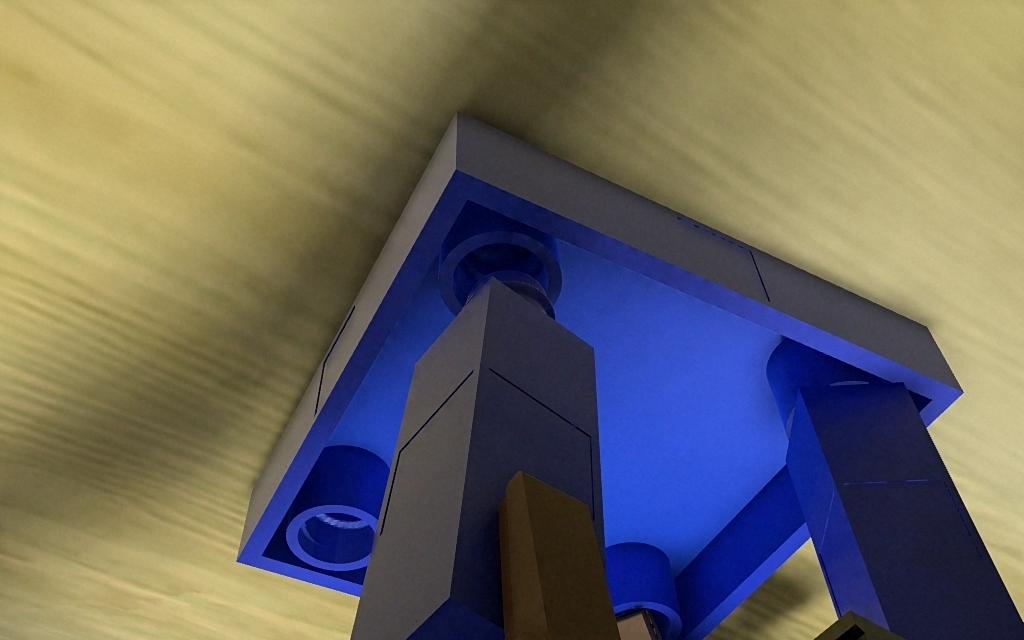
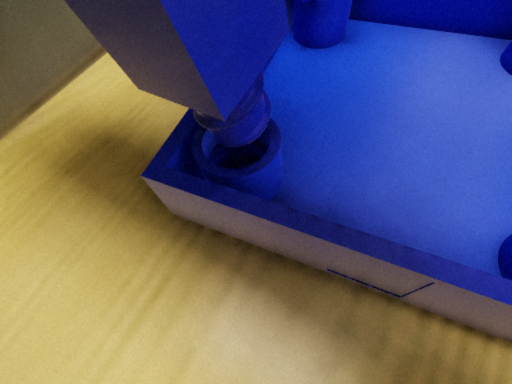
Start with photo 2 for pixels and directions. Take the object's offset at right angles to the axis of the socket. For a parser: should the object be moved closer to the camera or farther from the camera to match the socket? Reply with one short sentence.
It should be moved closer to the camera.
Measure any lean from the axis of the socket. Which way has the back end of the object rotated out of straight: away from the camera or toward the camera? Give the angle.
Toward the camera, 3.2°
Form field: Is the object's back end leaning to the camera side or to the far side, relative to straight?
The back end leans 3.2° to the camera side.
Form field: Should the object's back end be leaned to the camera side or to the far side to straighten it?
The back end should be leaned 3.2° to the far side.
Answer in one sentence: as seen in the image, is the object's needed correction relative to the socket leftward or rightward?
Its needed correction is leftward.
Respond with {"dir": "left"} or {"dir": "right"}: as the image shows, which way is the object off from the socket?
{"dir": "right"}
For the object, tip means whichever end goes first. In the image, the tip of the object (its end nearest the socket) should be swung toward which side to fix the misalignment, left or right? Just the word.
left
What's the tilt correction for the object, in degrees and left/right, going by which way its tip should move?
9.5° left
